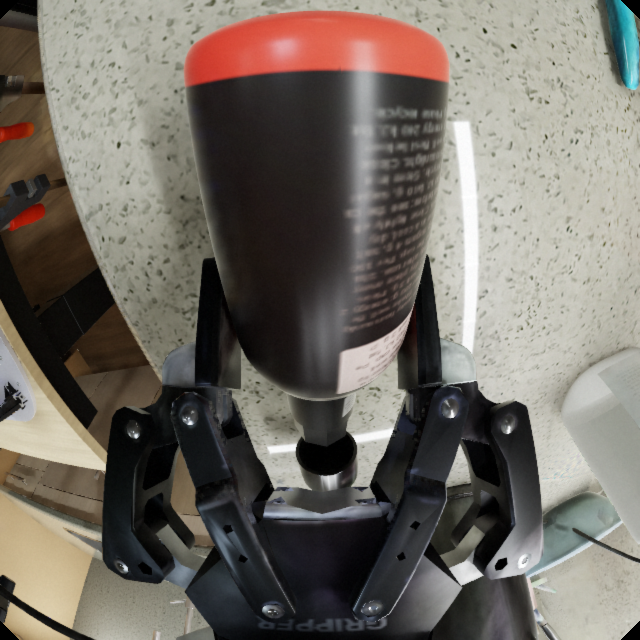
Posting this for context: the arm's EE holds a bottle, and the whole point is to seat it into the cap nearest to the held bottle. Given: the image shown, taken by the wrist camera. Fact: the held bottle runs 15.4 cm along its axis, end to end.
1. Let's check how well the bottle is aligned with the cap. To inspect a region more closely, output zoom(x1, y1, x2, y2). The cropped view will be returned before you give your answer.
zoom(210, 250, 490, 530)
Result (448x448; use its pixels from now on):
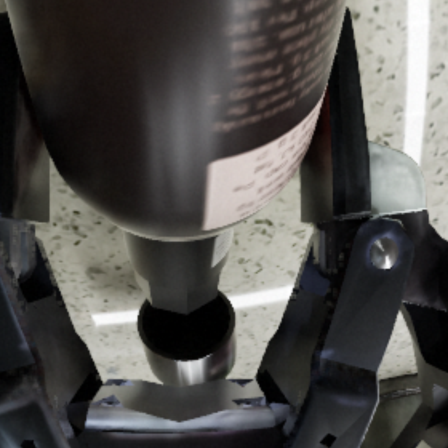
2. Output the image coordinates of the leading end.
(179, 274)
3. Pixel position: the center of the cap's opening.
(185, 318)
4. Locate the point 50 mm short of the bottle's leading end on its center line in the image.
(177, 186)
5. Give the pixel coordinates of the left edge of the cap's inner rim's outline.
(141, 324)
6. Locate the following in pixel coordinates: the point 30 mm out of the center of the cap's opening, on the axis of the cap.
(177, 260)
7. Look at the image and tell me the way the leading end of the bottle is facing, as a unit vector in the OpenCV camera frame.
[0.02, 0.69, 0.73]
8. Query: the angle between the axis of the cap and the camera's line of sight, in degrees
35 degrees
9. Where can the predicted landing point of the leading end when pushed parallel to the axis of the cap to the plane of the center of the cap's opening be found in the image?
(183, 303)
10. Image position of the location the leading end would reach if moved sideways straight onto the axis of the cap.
(181, 289)
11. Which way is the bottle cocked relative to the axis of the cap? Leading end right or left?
Left
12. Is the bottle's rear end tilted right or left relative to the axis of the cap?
Right
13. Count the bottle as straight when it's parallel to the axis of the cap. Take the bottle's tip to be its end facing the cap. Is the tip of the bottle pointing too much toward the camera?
No
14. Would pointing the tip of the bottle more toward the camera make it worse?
No
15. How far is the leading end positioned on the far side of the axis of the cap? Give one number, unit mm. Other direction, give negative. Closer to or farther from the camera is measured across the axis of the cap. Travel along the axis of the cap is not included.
7
